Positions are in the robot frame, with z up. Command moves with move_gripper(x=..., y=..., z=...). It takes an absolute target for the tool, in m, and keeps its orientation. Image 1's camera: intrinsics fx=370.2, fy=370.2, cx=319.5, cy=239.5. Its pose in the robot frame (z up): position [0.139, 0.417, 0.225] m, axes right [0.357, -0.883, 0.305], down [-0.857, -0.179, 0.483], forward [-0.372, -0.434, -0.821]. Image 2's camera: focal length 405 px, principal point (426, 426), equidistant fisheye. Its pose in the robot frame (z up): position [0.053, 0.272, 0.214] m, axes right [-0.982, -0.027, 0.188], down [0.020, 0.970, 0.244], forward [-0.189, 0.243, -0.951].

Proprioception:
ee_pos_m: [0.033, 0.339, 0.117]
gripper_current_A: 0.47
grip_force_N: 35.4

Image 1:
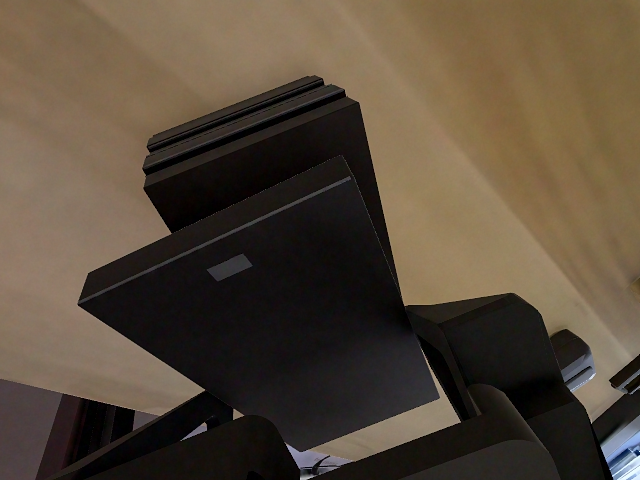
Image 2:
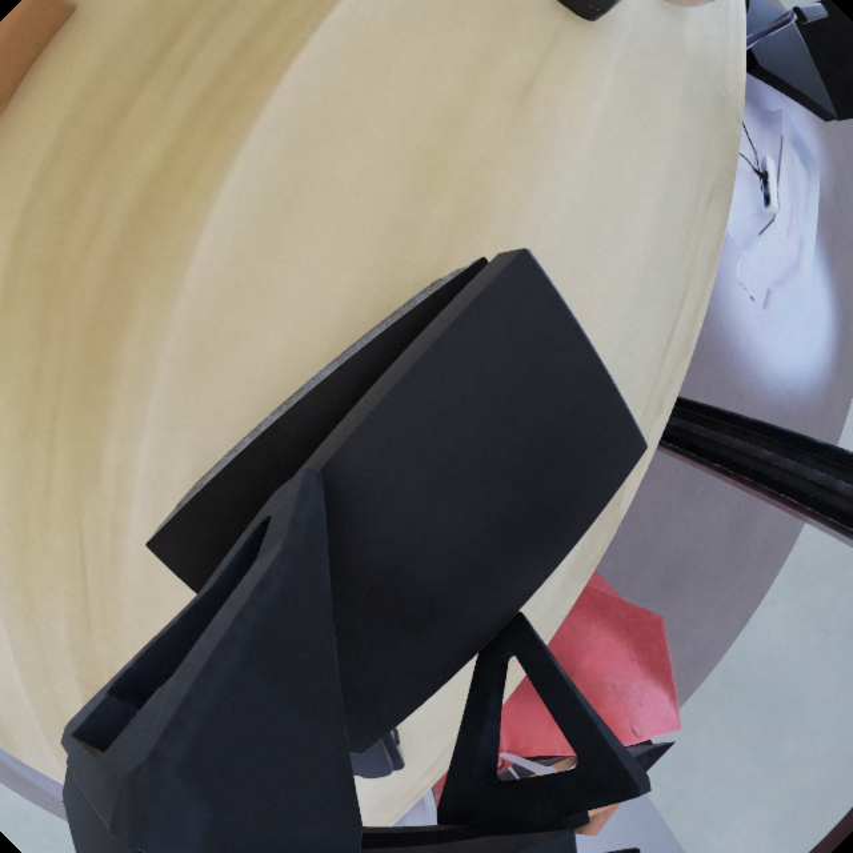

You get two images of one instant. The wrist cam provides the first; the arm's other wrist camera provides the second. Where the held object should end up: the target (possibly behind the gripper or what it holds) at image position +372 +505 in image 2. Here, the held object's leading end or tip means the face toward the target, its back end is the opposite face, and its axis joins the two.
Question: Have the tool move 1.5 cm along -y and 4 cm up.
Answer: move_gripper(x=0.033, y=0.324, z=0.157)

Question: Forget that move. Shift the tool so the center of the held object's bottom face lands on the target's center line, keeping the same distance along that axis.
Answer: move_gripper(x=0.043, y=0.333, z=0.117)
